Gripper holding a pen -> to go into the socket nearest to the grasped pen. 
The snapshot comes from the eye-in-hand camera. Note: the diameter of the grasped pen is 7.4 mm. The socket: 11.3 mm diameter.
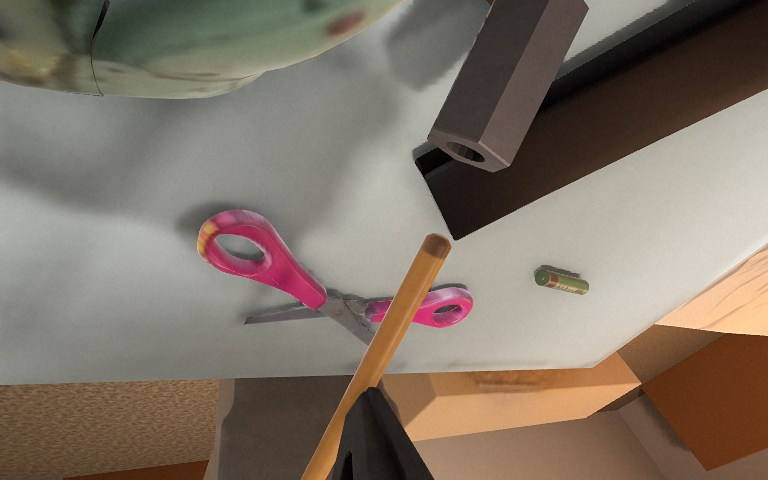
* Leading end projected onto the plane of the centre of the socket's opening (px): (480, 157)
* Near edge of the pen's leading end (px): (439, 240)
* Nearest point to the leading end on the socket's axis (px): (426, 230)
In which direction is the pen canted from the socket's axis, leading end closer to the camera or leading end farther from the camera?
Closer
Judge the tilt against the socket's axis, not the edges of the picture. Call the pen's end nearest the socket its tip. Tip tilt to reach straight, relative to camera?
15° away from the camera.
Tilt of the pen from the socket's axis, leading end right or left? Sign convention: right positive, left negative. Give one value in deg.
1
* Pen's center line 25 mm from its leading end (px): (401, 312)
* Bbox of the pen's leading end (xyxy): [428, 229, 454, 244]
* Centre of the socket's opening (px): (465, 152)
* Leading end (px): (441, 236)
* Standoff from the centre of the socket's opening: 23.0 mm
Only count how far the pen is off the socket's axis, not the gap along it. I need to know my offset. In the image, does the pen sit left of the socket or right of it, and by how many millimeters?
Right of it, 4.2 mm
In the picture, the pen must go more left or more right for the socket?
More left
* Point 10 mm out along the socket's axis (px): (448, 186)
